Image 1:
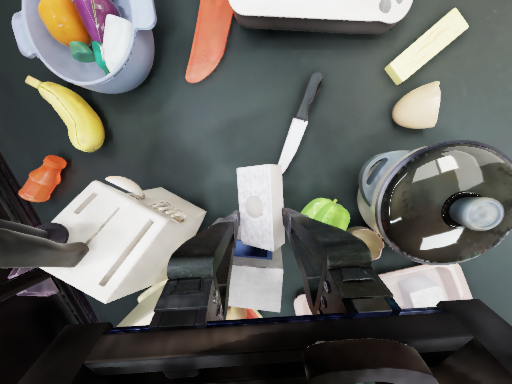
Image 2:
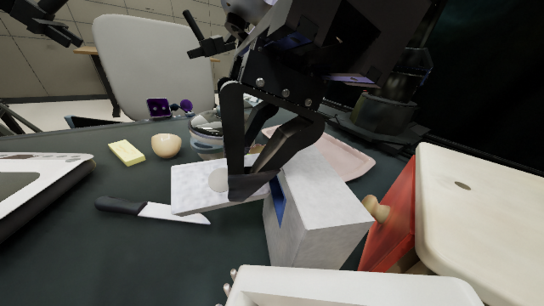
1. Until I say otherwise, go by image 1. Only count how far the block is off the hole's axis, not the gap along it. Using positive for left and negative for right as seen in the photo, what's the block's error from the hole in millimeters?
-16.4 mm
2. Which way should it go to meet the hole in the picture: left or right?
Left
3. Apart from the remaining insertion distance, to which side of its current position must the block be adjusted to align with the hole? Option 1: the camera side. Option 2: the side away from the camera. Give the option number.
2
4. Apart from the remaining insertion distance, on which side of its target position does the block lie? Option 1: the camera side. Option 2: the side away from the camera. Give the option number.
1
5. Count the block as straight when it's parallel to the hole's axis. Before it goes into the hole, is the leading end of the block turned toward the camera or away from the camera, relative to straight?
toward
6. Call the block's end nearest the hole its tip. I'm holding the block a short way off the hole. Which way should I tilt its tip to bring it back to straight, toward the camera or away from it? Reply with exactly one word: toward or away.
away
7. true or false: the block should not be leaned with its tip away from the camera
false
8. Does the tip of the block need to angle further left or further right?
Further left
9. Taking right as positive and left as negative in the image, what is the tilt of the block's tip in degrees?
6°
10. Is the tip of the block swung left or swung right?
It's swung right.
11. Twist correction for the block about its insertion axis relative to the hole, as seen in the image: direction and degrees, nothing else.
counterclockwise 31°
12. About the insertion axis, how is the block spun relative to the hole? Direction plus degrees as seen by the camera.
CW 31°
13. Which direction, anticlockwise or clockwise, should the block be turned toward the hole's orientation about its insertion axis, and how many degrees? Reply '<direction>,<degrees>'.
anticlockwise,31
